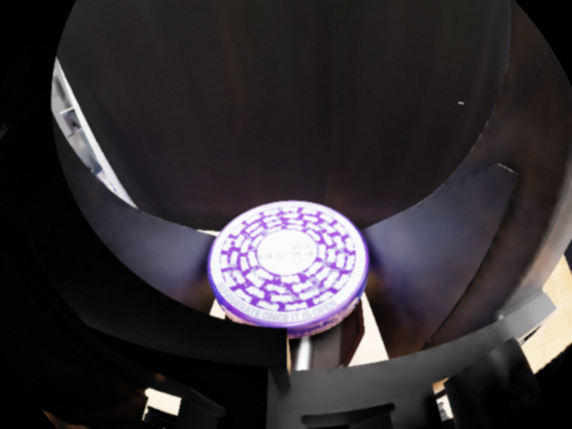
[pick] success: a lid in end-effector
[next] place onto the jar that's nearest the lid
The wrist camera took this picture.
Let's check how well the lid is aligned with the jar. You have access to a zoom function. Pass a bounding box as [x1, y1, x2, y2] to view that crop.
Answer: [120, 139, 410, 429]
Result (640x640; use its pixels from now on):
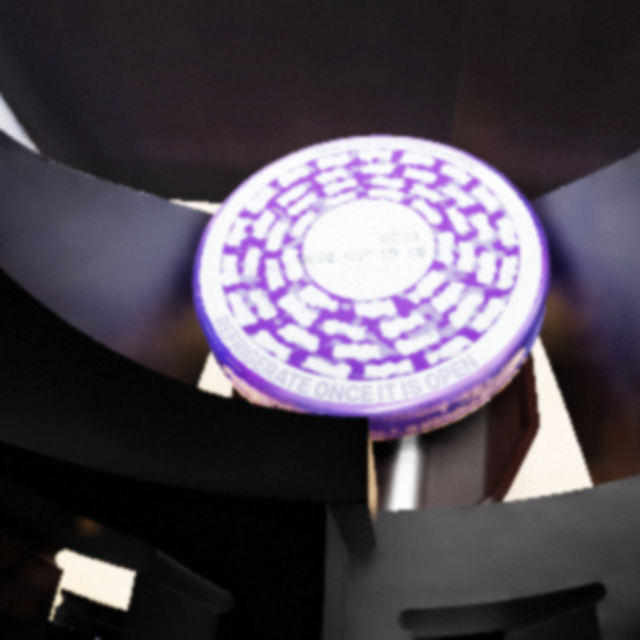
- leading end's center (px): (371, 272)
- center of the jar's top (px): (383, 394)
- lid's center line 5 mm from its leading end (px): (369, 256)
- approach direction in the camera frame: [0.06, 0.66, 0.75]

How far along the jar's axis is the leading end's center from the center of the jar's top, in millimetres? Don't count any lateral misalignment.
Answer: Hard to tell when looking along the axis: roughly 4 to 15 mm. A side view would settle it.
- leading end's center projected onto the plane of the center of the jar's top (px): (372, 291)

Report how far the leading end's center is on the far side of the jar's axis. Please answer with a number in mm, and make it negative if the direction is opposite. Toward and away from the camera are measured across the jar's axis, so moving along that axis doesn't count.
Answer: 22.0

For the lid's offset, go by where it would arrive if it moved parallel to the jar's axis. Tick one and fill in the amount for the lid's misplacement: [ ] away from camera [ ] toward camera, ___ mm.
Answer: Away from camera, 22.0 mm

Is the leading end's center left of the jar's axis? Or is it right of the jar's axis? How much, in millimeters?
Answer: left, 0.1 mm

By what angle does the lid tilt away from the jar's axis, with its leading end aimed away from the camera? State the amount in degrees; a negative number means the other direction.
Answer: -10
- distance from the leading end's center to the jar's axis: 22.0 mm
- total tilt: 10°
